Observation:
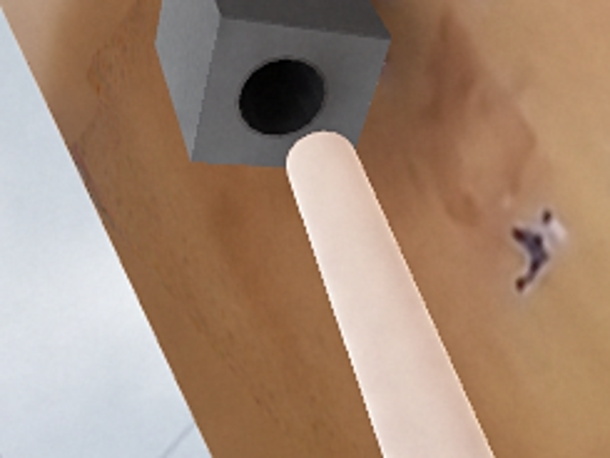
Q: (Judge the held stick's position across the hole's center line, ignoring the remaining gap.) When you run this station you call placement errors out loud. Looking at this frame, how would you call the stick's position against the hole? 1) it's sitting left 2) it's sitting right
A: 2
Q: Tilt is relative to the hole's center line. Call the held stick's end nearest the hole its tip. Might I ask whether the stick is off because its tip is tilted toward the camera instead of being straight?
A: No
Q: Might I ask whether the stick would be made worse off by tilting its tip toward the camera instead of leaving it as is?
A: No
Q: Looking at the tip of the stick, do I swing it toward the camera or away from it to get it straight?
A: Toward
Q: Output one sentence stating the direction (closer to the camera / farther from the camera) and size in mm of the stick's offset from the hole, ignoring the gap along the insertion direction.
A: The stick is 2.2 mm farther from the camera.
